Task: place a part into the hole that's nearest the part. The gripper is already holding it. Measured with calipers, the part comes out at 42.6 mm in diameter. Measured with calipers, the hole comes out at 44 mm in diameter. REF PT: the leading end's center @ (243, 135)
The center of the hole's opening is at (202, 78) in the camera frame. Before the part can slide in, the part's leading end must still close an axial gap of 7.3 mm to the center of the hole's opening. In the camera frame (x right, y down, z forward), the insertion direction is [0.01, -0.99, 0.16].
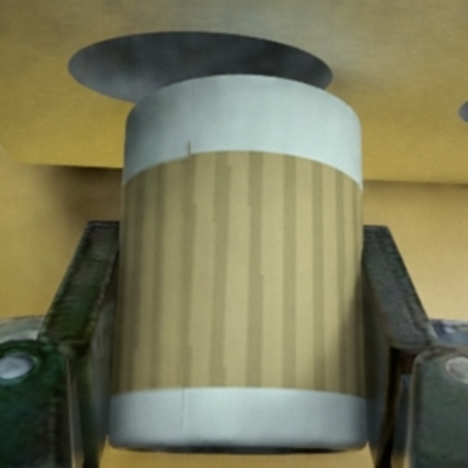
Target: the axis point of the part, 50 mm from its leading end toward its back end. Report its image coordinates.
(238, 423)
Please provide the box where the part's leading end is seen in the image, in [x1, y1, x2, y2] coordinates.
[125, 74, 360, 179]
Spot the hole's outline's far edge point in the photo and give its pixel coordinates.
(204, 111)
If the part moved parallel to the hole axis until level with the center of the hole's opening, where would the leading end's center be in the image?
(244, 96)
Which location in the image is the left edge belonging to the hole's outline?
(70, 74)
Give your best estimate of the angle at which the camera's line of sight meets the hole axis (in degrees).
72.9 degrees
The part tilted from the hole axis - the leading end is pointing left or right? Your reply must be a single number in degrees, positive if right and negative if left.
0.5
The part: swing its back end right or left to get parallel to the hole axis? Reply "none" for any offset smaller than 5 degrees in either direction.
none
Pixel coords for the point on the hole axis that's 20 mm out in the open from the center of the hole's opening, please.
(198, 195)
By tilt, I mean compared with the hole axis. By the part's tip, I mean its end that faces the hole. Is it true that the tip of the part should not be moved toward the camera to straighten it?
No
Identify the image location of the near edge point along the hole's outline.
(198, 31)
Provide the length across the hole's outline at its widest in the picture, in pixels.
265 px
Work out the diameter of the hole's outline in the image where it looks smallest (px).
79 px
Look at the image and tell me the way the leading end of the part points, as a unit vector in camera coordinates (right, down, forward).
[0.01, -0.92, 0.39]
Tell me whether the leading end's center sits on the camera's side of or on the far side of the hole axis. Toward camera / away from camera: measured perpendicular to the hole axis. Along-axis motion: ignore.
far side
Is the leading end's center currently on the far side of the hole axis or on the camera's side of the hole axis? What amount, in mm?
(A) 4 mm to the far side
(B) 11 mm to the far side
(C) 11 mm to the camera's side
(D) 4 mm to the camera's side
B
